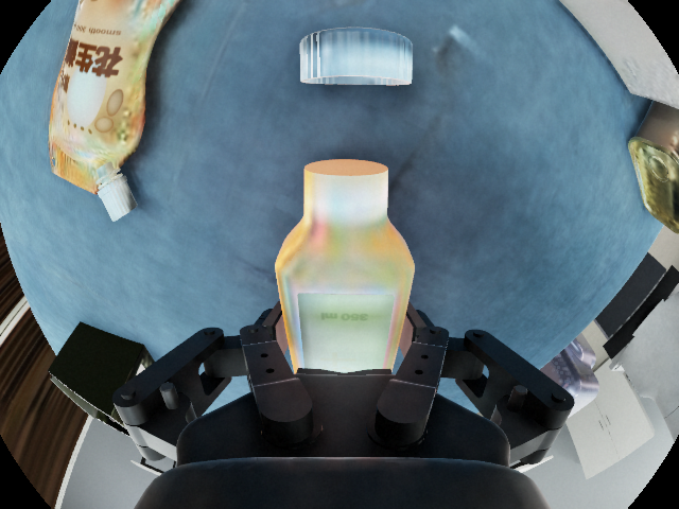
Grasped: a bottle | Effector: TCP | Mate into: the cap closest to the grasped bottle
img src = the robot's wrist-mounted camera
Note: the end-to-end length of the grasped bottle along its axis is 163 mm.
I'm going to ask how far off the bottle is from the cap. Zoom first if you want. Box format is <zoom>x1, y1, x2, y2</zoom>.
<zoom>150, 0, 500, 350</zoom>
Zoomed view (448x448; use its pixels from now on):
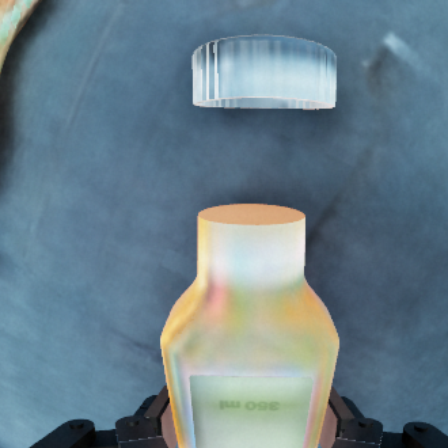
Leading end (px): (251, 212)
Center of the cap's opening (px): (264, 103)
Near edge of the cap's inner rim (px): (266, 97)
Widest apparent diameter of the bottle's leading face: 108 px
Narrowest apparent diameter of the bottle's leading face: 21 px
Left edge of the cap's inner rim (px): (199, 104)
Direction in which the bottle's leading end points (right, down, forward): [0.00, -0.86, -0.51]
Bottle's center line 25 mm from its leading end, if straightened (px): (251, 285)
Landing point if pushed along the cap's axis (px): (251, 103)

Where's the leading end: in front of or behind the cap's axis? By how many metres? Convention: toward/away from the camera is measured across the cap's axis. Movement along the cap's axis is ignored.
Can't tell exactly from this view: probably between 0.0170 m in front and 0.0030 m behind. I'd look again from closer, or from another side.

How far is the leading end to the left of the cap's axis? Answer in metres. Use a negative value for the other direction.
0.0036

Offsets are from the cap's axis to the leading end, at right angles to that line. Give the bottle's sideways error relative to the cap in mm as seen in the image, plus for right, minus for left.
-3.6 mm

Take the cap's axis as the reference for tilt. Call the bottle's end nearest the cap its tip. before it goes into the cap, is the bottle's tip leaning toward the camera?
no
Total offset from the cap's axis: 0.0036 m
